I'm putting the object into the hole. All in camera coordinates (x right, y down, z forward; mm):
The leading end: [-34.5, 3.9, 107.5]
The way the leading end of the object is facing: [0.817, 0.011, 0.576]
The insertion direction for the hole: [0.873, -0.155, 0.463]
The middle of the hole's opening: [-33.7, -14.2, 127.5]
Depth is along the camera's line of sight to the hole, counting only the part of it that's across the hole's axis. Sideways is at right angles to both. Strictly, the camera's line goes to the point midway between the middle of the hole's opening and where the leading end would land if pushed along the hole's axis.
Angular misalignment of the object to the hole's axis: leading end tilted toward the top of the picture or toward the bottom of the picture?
down
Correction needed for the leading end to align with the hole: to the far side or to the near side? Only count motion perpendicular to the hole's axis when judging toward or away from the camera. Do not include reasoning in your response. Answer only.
far side
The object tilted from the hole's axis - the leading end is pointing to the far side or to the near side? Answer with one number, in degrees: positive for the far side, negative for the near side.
+7.2
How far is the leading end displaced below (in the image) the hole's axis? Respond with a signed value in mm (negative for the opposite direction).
+16.1
